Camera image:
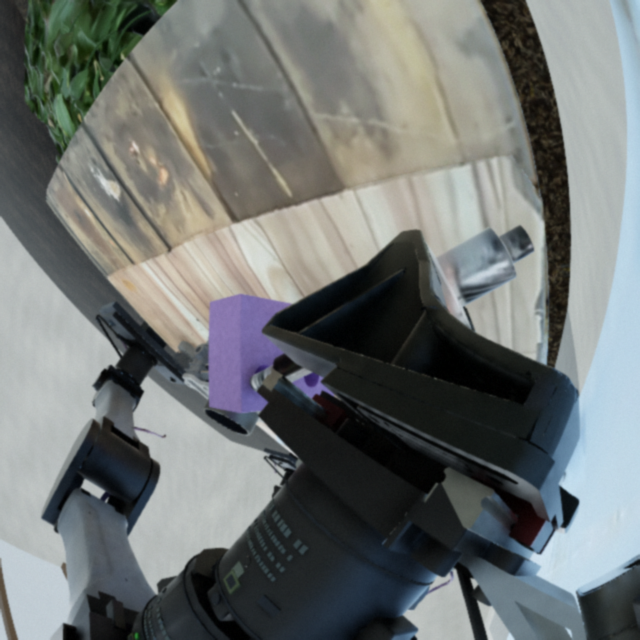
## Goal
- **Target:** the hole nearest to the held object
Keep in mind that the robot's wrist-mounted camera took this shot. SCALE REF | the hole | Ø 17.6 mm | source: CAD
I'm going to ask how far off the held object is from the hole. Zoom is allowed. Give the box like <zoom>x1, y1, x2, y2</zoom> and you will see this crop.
<zoom>210, 330, 310, 430</zoom>
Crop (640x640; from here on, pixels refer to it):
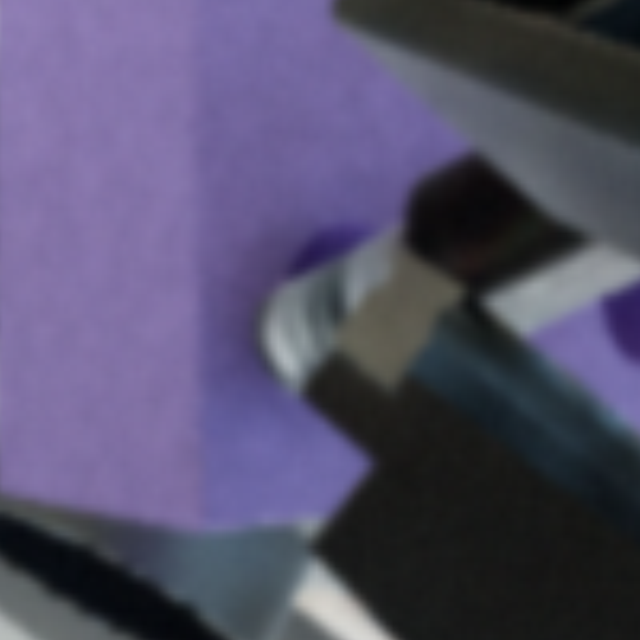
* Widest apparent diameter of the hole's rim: 175 px
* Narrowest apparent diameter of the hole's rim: 130 px

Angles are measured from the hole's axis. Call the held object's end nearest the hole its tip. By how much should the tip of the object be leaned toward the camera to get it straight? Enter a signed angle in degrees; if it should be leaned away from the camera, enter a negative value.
-5°

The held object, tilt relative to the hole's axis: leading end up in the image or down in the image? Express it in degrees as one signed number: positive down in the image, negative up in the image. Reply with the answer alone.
+22

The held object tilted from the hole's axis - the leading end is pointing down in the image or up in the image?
Down
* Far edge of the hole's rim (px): (414, 312)
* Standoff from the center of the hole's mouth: 2.8 mm
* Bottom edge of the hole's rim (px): (347, 395)
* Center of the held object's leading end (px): (294, 344)
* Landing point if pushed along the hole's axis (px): (276, 343)
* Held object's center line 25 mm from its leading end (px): (481, 250)

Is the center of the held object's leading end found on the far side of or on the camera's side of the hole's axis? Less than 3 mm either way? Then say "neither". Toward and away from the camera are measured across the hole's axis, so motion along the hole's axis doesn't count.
Camera's side

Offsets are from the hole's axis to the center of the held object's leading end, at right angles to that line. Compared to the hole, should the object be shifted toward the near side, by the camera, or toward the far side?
Toward the far side, 9.7 mm.
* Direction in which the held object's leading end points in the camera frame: [-0.78, 0.45, 0.43]
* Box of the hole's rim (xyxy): [284, 221, 414, 395]
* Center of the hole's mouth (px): (351, 308)
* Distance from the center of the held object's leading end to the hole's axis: 10.4 mm
